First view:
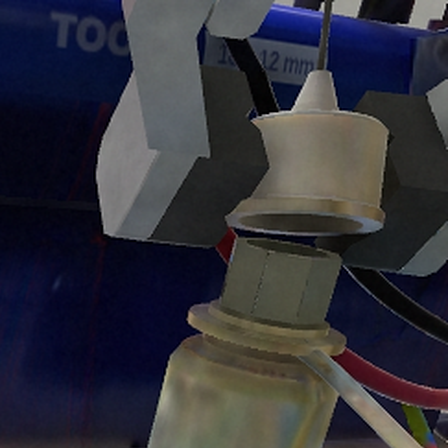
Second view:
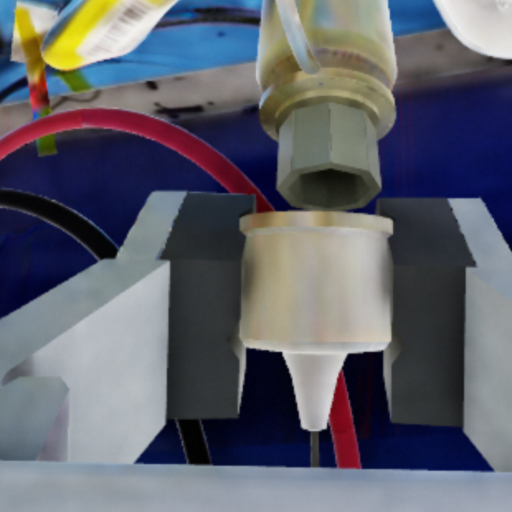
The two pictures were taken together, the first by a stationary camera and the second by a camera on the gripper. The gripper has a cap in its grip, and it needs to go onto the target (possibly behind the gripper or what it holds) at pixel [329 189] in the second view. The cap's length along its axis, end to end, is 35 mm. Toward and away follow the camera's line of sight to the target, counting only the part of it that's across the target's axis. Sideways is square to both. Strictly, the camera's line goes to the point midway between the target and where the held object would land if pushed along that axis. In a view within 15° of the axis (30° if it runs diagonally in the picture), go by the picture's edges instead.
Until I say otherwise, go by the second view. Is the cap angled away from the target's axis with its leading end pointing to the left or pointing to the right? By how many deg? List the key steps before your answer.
Leading end at (316, 221)
20 mm back along its center line: (313, 438)
If it were straight, that would be at (317, 437)
The difference has a component of 4.0 px to the left
At about 9.62 px/mm, that's 4.0 / 9.62 = 0.4 mm
Its tail end leans asin(0.4 / 20) = 1° that way, so its leading end points to the right
So: 1 degree right
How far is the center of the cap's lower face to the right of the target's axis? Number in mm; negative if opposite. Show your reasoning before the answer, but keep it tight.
Leading end at (316, 221), target at (329, 189)
Gap along the axis ≈ 3.0 mm
Pushed straight on, it lands at (315, 196)
Its miss has a component of 13.3 px to the left
Scale that way ≈ 7.54 px/mm
Offset = 13.3 / 7.54 = 1.8 mm
So: -1.8
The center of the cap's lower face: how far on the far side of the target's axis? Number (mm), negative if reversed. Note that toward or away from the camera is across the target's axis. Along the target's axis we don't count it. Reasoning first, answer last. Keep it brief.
The second view: leading end at (316, 221), target at (329, 189)
The first view: leading end at (298, 223), target at (287, 248)
Let g be the gap along the axis, d the offset away from the second view's camera, and s the offset to the right in the second view
s ≈ -1.8 mm
In the second view it looks 3.6 mm out along the axis: 0.91 g + 0.42 d = 3.6
In the first view it looks 0.5 mm across the axis (right is positive): -0.5 d - 0.87 s = 0.5
Solving: g = 3.0 mm, d = 2.1 mm
So: 2.1
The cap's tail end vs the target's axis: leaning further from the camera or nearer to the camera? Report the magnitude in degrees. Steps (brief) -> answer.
If it were straight, the cap would be seen about 67° from end-on
It's seen about 84° from end-on
Its tail end leans 84 - 67 = 17° further from the camera, so its leading end points nearer to the camera
So: 17 degrees further
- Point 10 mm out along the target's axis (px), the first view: (309, 169)
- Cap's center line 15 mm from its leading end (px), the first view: (315, 106)
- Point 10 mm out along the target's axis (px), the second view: (331, 277)
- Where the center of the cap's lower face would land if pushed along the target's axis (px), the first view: (292, 246)
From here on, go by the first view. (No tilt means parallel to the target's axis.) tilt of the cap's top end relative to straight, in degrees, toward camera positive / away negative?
-15°
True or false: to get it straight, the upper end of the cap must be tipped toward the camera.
True
